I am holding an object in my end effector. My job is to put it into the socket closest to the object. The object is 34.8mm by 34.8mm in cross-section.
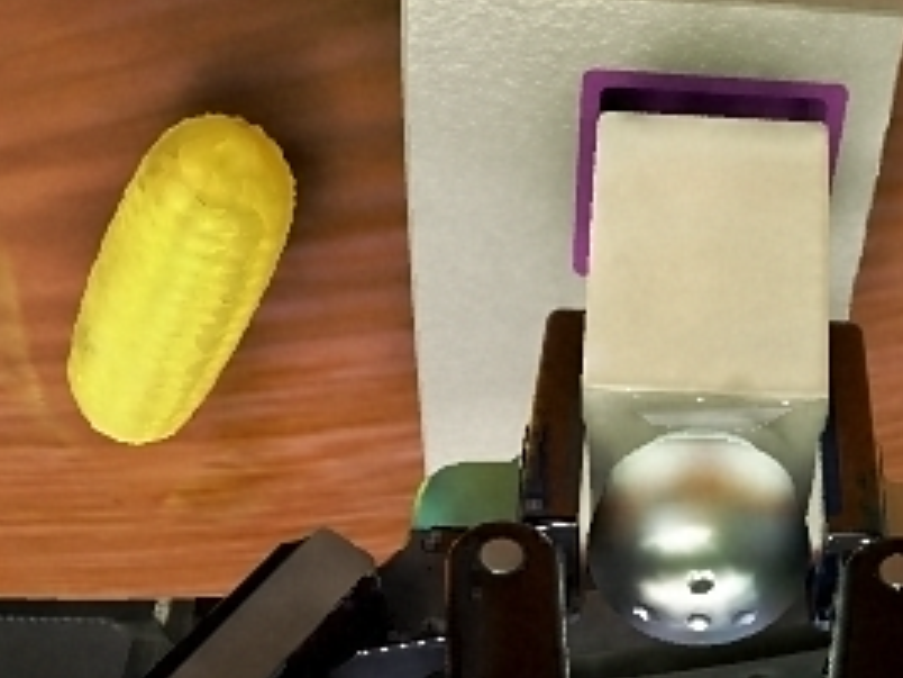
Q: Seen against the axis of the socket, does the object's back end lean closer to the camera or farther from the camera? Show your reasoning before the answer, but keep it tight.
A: If it were straight, the object would be seen about 38° from end-on
It's seen about 36° from end-on
Its back end leans 38 - 36 = 2° closer to the camera, so its leading end points farther from the camera
Answer: closer

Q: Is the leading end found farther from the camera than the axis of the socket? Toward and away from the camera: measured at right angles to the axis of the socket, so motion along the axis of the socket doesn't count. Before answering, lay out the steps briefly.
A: Leading end at (708, 207), socket at (705, 185)
Gap along the axis ≈ 8.9 mm
Pushed straight in, it lands at (706, 174)
Its miss has a component of 10.7 px closer to the camera
Scale that way ≈ 4.9 px/mm
Offset = 10.7 / 4.9 = 2.2 mm
Answer: no

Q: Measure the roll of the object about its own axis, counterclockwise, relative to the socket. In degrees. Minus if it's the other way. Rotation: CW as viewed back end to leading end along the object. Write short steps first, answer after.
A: Across its leading end, its midline runs from (598, 201) to (818, 212)
Matched to the socket, that would run from (598, 197) to (817, 216)
So it's rolled about 3° counterclockwise
Answer: 3

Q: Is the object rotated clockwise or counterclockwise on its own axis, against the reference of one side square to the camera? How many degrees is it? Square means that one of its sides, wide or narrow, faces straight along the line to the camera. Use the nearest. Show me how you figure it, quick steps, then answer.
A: Across its leading end, its midline runs from (598, 201) to (818, 212)
Square to the camera, that would run from (598, 203) to (818, 210)
So it's rolled about 1° clockwise
Answer: clockwise, 1°

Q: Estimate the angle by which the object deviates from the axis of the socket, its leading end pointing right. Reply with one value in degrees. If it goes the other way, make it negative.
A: 3

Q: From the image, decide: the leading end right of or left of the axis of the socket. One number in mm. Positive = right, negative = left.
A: 0.3

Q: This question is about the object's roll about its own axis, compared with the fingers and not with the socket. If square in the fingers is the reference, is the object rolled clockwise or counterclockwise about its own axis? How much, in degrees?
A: 0°

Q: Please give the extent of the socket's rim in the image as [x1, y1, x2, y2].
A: [590, 85, 829, 273]

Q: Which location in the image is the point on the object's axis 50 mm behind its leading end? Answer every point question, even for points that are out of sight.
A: (701, 438)

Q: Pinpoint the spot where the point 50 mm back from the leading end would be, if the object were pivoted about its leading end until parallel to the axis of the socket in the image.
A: (724, 444)
